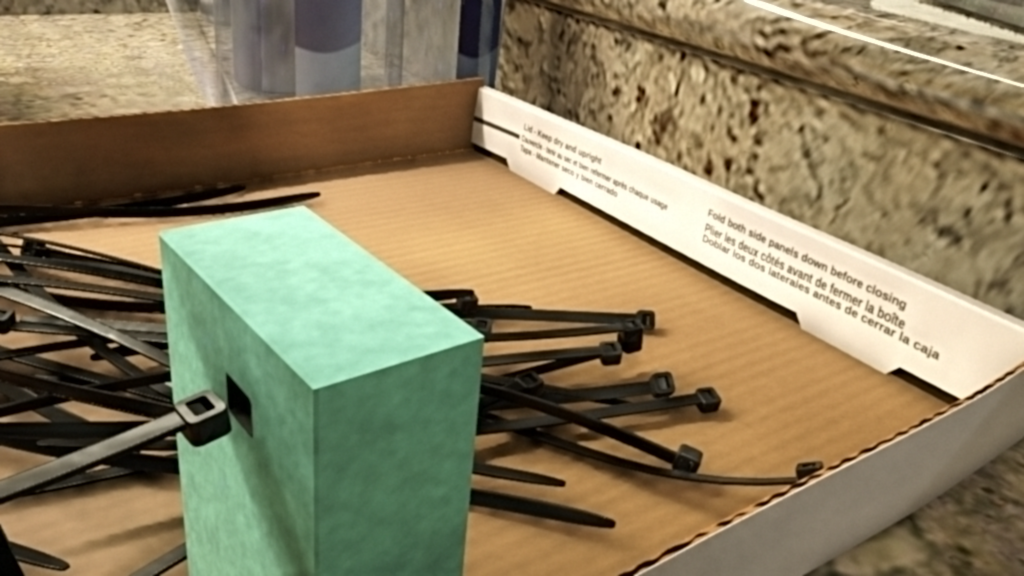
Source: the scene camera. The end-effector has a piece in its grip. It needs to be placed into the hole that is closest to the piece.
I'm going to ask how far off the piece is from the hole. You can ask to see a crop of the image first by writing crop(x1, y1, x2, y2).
crop(0, 290, 280, 570)
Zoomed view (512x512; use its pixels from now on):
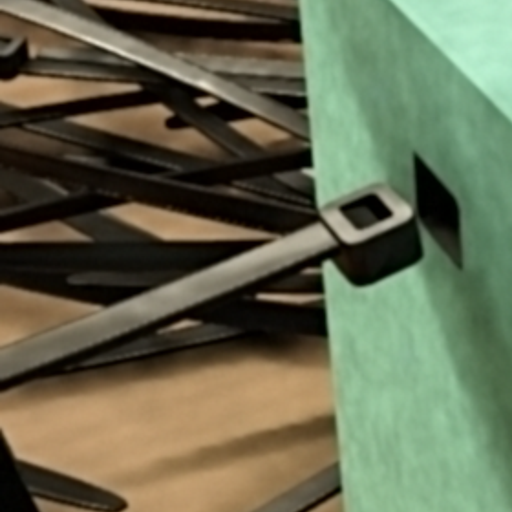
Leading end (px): [409, 217]
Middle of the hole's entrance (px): [437, 210]
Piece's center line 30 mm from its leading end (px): [49, 355]
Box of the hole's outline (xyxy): [414, 152, 460, 268]
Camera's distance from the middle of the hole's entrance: 15.6 cm
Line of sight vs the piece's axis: 74°
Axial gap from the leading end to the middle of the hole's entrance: 2.6 mm
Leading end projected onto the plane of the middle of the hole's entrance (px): [437, 208]
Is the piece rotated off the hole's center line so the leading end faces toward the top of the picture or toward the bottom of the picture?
Up
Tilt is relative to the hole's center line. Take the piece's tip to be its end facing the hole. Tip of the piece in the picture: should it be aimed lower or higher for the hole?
lower
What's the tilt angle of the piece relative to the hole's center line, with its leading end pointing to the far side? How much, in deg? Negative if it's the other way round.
-1
